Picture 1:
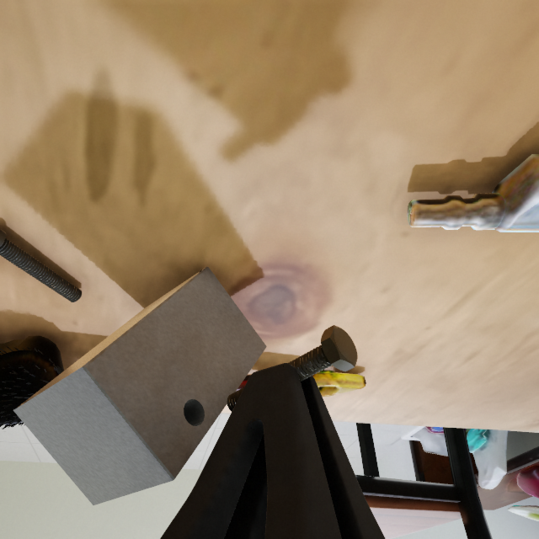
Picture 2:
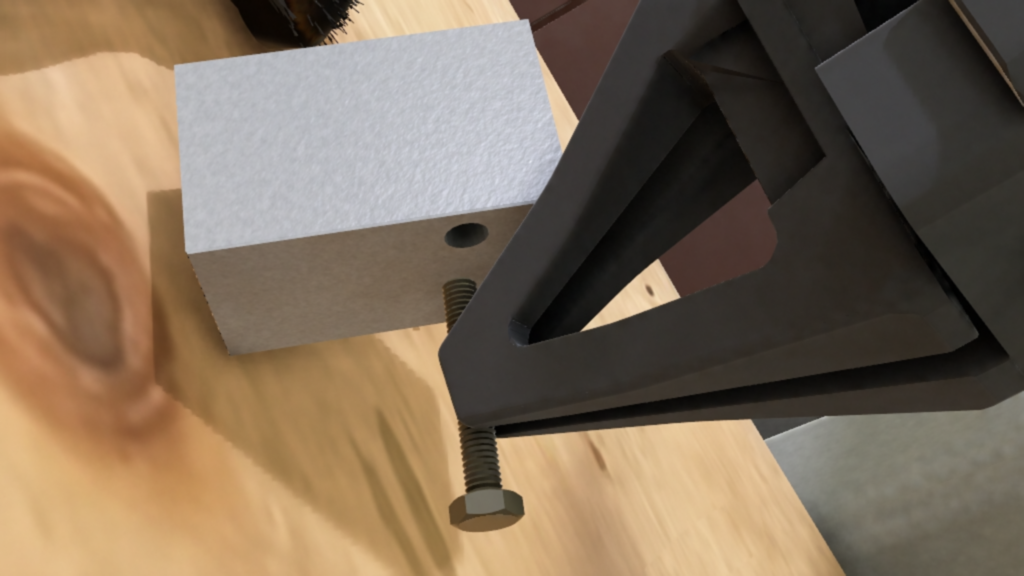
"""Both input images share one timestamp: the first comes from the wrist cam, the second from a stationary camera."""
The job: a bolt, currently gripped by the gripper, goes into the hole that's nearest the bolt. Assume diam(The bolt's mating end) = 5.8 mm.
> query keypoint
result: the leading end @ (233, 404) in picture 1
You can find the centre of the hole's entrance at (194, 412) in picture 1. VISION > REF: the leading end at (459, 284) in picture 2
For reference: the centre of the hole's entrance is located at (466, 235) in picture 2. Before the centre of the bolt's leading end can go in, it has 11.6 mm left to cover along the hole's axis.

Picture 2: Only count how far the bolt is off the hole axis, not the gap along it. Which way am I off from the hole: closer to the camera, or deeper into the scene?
Closer to the camera.
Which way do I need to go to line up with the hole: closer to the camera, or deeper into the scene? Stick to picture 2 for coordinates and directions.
Deeper into the scene.
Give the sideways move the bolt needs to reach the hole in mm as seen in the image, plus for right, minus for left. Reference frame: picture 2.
+2.9 mm
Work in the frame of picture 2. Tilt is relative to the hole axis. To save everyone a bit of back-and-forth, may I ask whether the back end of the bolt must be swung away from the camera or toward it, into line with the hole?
Toward
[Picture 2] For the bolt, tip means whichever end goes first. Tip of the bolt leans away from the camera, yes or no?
No
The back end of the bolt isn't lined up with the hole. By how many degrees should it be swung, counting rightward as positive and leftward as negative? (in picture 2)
+3°
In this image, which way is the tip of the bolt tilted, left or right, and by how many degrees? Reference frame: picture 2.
Right, 3 degrees
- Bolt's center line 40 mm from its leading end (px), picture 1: (342, 346)
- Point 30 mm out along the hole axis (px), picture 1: (267, 381)
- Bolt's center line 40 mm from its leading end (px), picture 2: (487, 517)
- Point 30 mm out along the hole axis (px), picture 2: (497, 389)
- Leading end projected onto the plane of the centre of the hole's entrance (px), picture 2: (448, 226)
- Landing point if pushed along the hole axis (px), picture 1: (207, 415)
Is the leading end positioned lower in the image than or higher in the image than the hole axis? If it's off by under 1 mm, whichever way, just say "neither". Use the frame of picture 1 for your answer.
Lower
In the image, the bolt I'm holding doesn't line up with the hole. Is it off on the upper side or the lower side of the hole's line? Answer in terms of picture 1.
lower
